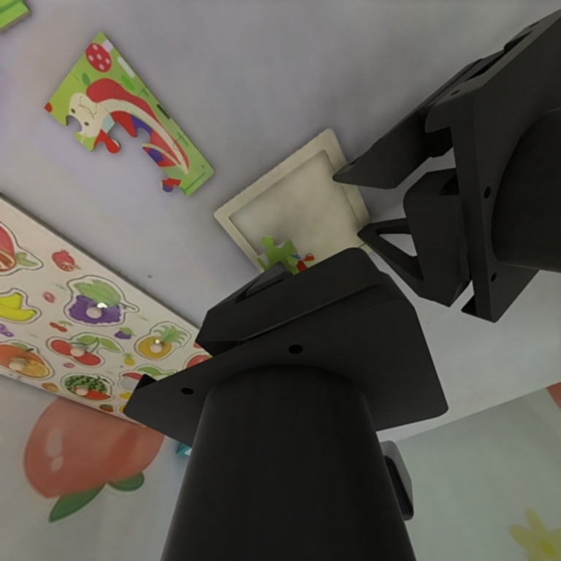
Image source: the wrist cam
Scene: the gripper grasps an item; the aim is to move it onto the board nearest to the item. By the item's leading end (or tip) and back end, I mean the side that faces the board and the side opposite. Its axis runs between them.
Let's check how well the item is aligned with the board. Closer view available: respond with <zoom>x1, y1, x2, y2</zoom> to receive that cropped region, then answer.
<zoom>170, 90, 440, 360</zoom>
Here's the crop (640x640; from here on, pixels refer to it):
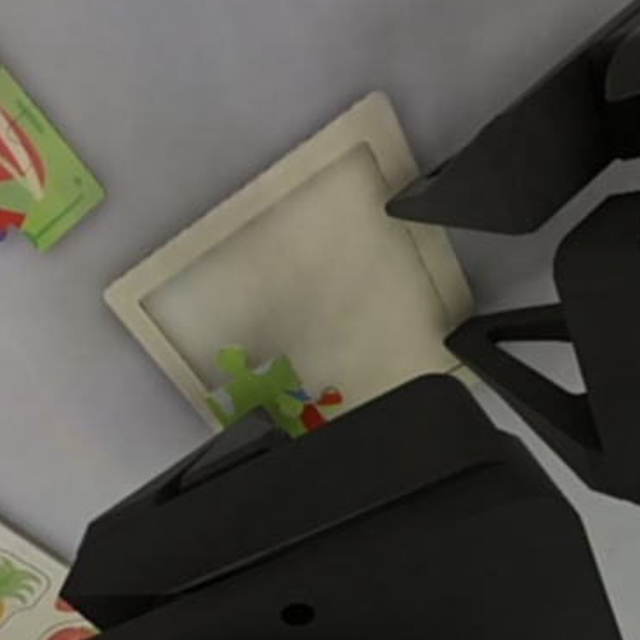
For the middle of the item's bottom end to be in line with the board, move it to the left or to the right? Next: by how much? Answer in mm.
22 mm right
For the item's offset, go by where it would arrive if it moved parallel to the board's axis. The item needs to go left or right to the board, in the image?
Right
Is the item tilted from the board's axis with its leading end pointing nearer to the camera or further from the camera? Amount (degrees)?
5° further
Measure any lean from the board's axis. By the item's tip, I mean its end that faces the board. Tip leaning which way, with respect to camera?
Away from the camera.
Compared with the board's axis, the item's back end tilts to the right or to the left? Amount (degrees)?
8° left
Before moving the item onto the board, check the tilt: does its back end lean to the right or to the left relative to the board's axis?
left
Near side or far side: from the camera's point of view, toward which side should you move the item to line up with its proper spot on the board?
Near side
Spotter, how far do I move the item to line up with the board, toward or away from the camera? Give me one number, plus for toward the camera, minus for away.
+7 mm
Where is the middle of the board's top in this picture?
(312, 330)
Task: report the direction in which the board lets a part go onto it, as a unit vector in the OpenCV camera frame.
[-0.08, -0.53, 0.85]
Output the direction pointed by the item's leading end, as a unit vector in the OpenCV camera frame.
[0.09, -0.49, 0.87]
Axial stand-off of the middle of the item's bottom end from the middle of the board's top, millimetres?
36 mm
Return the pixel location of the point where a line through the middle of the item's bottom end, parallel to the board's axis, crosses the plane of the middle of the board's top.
(260, 368)
